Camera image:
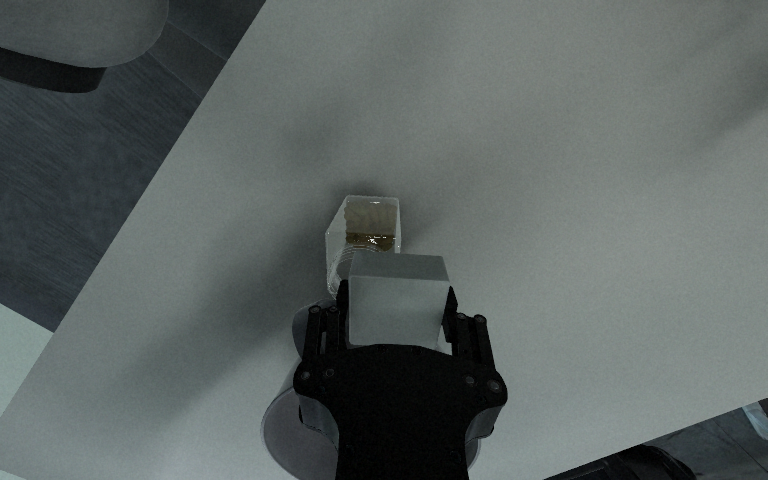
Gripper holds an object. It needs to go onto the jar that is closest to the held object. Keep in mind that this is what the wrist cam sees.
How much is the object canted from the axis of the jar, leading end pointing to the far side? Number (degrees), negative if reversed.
-4

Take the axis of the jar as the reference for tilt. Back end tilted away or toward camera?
away

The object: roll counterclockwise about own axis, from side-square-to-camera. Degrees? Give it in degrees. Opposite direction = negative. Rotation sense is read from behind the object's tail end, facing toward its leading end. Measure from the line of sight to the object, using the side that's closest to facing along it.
-4

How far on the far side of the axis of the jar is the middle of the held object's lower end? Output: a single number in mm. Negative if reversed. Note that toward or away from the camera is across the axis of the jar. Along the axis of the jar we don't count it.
-2.7
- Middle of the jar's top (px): (358, 284)
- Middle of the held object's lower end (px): (395, 288)
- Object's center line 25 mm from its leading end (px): (395, 314)
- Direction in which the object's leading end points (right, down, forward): [0.03, -0.49, 0.87]
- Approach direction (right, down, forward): [0.03, -0.44, 0.90]
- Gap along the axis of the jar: 4.4 mm
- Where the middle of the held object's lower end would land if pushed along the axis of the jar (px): (395, 284)
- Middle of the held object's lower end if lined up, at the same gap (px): (358, 288)
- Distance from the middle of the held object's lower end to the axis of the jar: 25.9 mm
